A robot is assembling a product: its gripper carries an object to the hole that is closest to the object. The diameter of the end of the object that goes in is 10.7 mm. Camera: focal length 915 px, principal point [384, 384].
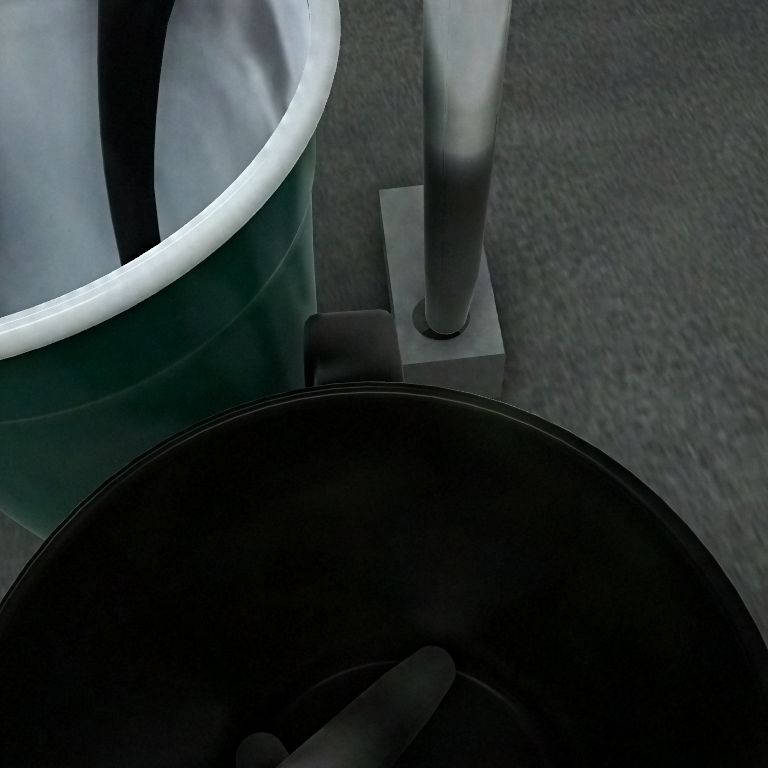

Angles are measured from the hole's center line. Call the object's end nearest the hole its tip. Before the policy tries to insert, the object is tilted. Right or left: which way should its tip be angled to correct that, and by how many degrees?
Right, 2.8 degrees

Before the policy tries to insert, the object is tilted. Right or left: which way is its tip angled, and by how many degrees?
Left, 2.8 degrees

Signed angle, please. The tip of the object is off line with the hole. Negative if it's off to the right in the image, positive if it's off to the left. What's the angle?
2.8°

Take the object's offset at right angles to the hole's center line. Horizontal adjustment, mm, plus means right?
-1.1 mm

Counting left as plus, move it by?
1.1 mm

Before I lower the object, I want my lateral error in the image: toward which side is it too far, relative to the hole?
The right.

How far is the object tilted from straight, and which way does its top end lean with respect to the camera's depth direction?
5.9 degrees, top end toward the camera

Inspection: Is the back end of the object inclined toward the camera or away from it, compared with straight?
The back end is inclined 5.9° toward the camera.

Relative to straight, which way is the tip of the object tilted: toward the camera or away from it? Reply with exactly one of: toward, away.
away

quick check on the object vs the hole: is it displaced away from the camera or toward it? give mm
toward the camera, 2.5 mm
